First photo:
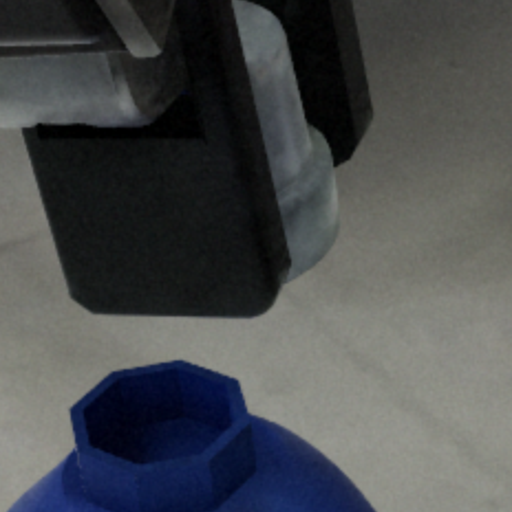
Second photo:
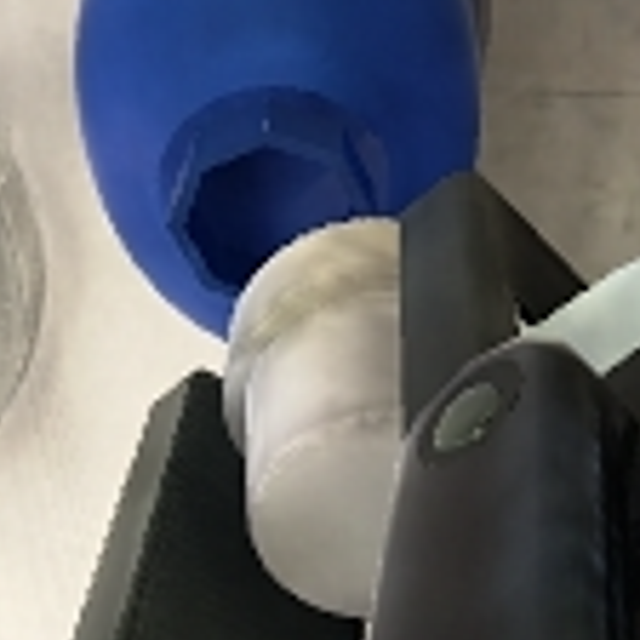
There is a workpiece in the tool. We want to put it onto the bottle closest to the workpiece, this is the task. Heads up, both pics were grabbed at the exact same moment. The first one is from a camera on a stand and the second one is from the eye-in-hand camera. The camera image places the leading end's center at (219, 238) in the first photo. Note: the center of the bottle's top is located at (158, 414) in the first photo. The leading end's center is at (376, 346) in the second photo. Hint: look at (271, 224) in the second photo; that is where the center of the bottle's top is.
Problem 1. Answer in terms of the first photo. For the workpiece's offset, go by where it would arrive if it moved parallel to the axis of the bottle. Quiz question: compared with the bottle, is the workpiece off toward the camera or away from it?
Away from it
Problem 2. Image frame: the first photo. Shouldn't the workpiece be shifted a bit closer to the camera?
Yes
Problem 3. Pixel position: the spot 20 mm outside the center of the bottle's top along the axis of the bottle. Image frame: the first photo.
(132, 260)
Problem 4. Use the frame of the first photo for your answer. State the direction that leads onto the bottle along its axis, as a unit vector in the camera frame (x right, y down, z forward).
[0.20, 0.83, 0.52]
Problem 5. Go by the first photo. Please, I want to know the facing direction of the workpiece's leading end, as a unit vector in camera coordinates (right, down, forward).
[0.21, 0.84, 0.51]
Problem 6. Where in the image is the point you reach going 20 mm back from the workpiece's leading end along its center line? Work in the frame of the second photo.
(382, 496)
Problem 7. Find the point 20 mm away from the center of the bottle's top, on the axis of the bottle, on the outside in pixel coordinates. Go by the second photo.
(263, 342)
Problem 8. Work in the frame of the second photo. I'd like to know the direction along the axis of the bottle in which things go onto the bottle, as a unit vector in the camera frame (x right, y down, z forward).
[-0.04, -0.55, 0.83]
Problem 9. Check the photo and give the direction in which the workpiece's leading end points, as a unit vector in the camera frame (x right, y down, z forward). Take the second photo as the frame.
[-0.04, -0.54, 0.84]
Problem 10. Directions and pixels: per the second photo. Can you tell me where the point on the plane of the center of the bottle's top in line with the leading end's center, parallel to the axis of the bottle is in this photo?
(371, 234)
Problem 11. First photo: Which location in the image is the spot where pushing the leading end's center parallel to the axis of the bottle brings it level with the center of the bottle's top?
(240, 386)
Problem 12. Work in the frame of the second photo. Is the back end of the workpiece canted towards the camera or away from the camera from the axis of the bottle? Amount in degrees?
Towards, 1°
